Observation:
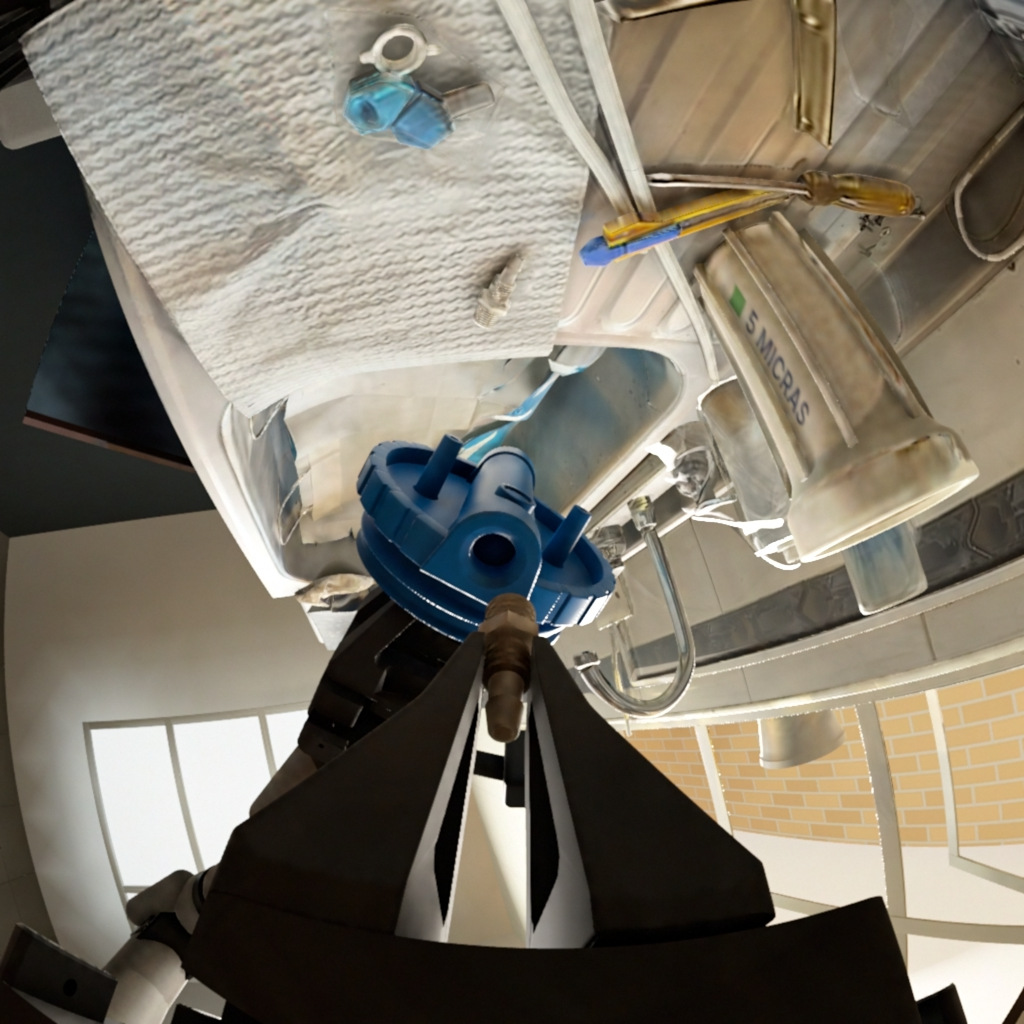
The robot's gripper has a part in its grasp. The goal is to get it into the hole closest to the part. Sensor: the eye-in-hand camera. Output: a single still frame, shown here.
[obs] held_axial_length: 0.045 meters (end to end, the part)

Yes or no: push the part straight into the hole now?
No. Swing the part's tail end 4° closer to the camera, pivoting on its leading end. Move the part 6.4 mm left and 9.3 mm closer to the camera. Then guide it straight in.
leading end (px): (510, 613)
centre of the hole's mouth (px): (492, 558)
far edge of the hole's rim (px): (490, 585)
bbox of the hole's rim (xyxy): [462, 529, 522, 585]
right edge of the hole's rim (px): (522, 561)
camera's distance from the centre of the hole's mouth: 14.4 cm
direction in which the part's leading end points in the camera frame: [0.03, -0.35, 0.93]

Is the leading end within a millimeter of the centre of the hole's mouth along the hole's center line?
no
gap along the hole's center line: 14.6 mm
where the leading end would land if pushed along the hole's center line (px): (511, 589)
